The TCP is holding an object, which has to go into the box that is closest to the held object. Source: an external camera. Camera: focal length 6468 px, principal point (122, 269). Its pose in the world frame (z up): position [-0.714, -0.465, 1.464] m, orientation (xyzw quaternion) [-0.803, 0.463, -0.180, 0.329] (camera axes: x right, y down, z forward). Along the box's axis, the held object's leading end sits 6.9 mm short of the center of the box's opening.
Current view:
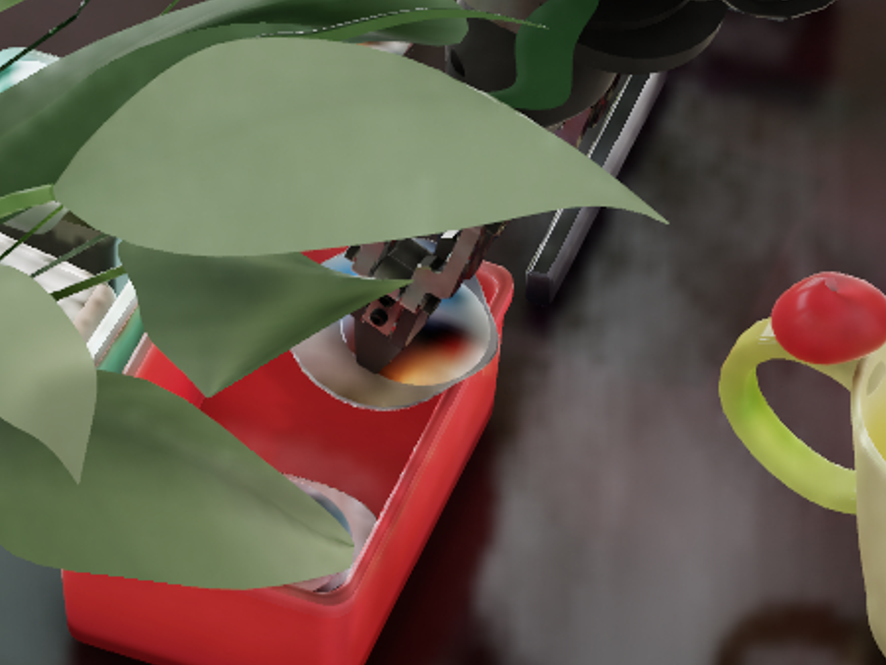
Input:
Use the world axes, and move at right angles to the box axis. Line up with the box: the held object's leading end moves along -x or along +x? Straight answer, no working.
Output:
-x

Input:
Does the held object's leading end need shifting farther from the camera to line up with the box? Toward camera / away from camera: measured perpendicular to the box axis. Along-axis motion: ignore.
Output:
No

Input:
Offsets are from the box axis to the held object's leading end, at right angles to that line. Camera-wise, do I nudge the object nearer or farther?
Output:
nearer
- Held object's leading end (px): (391, 322)
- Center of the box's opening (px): (284, 390)
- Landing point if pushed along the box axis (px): (390, 338)

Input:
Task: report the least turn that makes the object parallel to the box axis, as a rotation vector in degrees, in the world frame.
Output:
[-8, 1, 0]

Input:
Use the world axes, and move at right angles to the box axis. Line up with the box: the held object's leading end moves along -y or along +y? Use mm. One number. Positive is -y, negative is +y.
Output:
-17.3

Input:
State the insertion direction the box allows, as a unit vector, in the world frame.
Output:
[0.00, 0.00, -1.00]

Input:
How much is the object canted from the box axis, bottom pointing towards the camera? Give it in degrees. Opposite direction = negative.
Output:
-5

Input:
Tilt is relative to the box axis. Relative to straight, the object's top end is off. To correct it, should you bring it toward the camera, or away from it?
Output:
away
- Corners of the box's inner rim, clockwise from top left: (233, 195), (506, 273), (337, 597), (54, 512)
